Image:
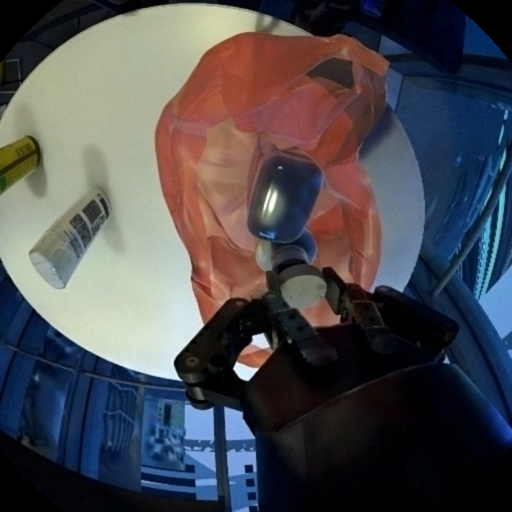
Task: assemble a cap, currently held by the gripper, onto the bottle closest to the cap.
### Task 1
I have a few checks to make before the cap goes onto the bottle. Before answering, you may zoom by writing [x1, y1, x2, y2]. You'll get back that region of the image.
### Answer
[270, 240, 370, 340]
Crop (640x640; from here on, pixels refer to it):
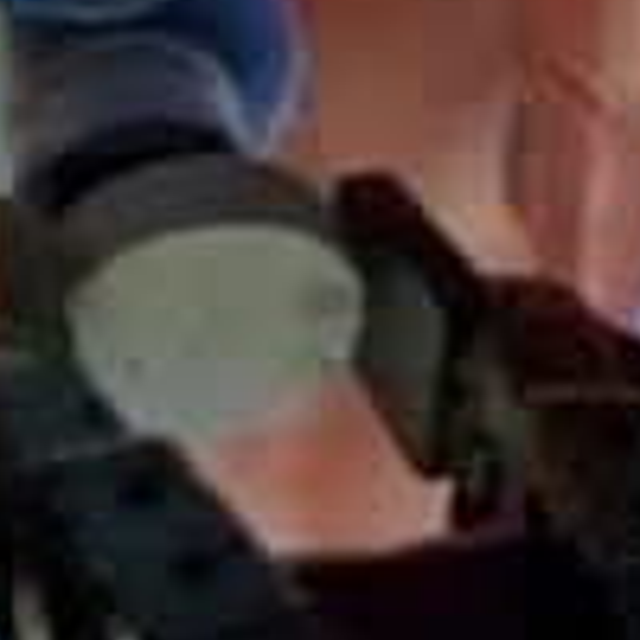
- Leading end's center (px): (187, 278)
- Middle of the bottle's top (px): (137, 207)
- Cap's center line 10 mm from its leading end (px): (203, 338)
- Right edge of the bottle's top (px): (255, 175)
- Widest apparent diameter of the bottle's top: 242 px
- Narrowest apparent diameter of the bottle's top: 161 px
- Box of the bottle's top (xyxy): [15, 117, 254, 287]
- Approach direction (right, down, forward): [-0.07, -0.67, 0.74]
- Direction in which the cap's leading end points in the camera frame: [-0.04, -0.61, 0.79]
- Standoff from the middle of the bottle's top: 12.9 mm
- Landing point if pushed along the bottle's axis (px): (167, 202)
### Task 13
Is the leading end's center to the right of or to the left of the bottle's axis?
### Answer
Right
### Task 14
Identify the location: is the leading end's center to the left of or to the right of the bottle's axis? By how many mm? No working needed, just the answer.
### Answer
3.9 mm right
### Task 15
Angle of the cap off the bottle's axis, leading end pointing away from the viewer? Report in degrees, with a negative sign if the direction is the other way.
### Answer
+5
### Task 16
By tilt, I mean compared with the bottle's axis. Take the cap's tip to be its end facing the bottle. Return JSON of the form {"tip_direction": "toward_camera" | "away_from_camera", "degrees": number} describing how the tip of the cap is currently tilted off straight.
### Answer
{"tip_direction": "away_from_camera", "degrees": 5}
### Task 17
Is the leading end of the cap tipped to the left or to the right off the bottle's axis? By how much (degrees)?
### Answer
0 degrees
